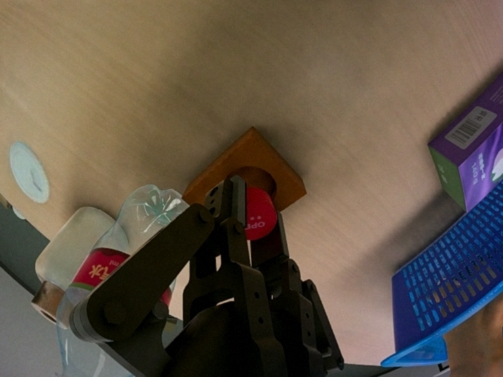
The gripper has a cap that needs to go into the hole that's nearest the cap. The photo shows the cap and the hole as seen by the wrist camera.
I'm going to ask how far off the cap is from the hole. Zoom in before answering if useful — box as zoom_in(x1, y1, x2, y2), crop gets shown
zoom_in(190, 150, 310, 270)
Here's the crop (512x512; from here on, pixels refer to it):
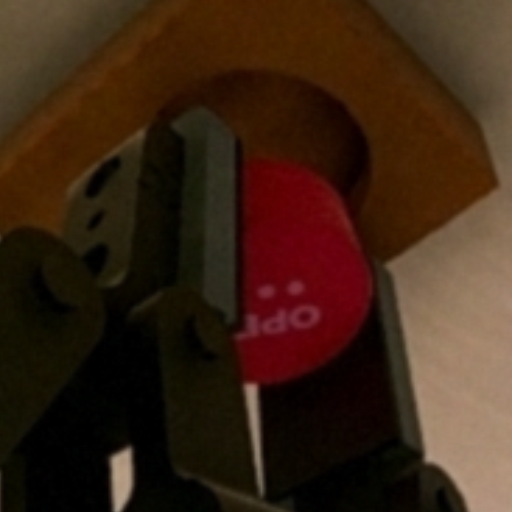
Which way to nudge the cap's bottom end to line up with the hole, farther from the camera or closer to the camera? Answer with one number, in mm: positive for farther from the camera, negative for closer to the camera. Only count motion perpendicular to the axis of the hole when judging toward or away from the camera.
-5.2
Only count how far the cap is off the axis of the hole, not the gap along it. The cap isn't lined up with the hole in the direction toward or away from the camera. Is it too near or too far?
Too far
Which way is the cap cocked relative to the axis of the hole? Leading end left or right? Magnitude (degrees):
left, 13°
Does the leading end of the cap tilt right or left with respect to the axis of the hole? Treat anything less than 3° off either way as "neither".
left
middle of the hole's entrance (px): (255, 173)
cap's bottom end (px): (250, 246)
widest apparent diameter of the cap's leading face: 202 px
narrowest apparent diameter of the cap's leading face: 160 px
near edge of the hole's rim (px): (263, 69)
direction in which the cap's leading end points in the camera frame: [-0.19, -0.51, 0.84]
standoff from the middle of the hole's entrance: 11.3 mm
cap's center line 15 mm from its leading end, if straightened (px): (245, 313)
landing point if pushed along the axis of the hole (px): (254, 202)
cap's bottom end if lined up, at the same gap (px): (251, 216)
